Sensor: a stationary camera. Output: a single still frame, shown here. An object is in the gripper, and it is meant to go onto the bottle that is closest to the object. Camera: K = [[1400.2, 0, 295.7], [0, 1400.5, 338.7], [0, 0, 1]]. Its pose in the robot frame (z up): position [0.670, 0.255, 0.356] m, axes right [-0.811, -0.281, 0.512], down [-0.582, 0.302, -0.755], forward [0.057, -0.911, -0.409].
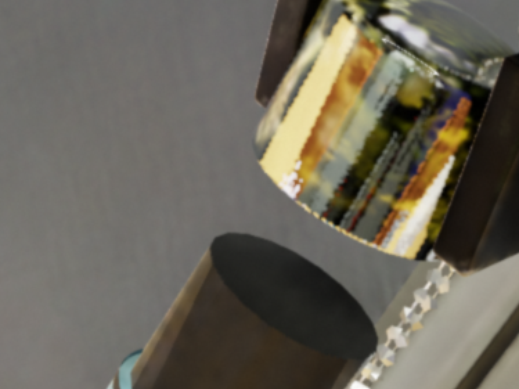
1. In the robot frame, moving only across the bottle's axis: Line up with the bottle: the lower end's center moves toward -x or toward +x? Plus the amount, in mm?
1.0 mm -x
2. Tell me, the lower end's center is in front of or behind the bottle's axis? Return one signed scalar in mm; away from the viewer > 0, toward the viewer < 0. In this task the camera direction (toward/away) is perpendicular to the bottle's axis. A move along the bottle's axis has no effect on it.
0.2
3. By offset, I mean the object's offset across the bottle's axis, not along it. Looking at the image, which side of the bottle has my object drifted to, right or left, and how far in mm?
Left, 1.0 mm
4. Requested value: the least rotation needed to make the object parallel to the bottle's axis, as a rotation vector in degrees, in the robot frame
[3, -3, 0]
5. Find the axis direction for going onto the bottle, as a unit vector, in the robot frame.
[0.00, 0.00, -1.00]
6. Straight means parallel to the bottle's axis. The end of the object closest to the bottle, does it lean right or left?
It leans right.
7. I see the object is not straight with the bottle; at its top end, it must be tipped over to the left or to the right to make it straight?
It must be tipped to the right.
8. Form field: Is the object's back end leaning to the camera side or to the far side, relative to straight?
The back end leans 3° to the camera side.
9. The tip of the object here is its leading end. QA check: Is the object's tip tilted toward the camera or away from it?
The tip is tilted 3° away from the camera.
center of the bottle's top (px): (295, 293)
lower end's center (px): (356, 192)
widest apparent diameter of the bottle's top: 196 px
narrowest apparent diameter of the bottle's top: 75 px
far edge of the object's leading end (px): (377, 160)
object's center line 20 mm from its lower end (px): (416, 89)
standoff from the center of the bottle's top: 20.9 mm
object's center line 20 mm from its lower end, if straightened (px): (423, 91)
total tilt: 4°
